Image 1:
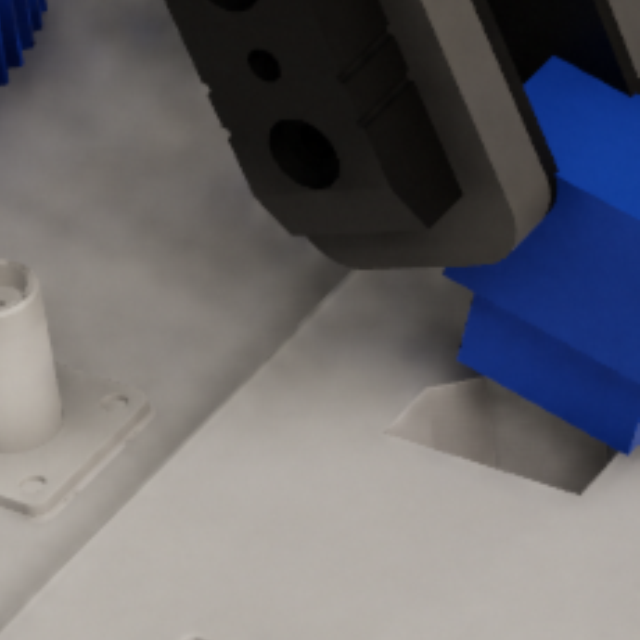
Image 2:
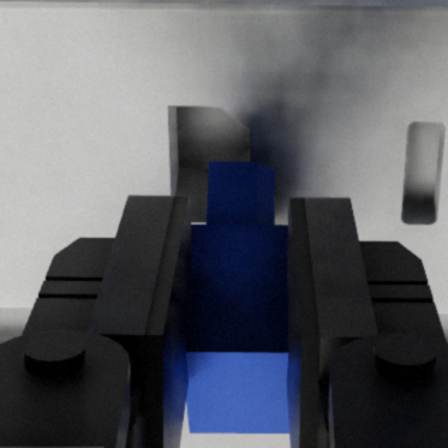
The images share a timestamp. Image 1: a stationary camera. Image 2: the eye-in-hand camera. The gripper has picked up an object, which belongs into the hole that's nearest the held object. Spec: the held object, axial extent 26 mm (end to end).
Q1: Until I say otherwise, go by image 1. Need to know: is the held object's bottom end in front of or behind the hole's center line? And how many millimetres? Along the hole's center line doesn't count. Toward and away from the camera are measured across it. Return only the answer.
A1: behind, 2.0 mm

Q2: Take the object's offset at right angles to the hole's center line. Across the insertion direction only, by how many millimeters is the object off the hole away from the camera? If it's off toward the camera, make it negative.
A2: +2.0 mm

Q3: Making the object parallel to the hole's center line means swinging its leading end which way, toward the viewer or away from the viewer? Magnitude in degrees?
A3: toward, 10°

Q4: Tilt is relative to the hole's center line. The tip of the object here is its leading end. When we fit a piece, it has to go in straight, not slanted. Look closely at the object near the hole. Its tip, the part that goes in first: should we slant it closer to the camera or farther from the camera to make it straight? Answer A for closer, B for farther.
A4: A

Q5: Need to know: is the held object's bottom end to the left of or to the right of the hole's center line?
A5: right

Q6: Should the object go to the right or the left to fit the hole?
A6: It should go to the left.
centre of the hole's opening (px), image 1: [512, 427]
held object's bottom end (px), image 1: [566, 380]
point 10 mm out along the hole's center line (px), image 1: [503, 331]
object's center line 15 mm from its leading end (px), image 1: [602, 253]
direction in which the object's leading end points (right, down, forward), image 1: [-0.06, 0.66, 0.75]
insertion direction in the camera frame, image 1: [0.18, 0.77, 0.61]
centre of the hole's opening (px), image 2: [210, 166]
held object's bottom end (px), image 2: [243, 198]
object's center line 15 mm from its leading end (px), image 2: [240, 305]
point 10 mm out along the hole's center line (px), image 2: [206, 218]
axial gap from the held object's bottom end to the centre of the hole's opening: 2.9 mm
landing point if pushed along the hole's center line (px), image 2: [243, 183]
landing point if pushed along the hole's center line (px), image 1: [568, 407]

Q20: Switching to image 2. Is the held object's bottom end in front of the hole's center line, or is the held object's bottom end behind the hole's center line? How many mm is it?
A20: behind, 2.5 mm

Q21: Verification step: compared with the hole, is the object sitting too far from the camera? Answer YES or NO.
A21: YES

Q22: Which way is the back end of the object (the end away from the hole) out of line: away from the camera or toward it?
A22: Away from the camera

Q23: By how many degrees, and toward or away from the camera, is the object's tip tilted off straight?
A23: 17 degrees, toward the camera.
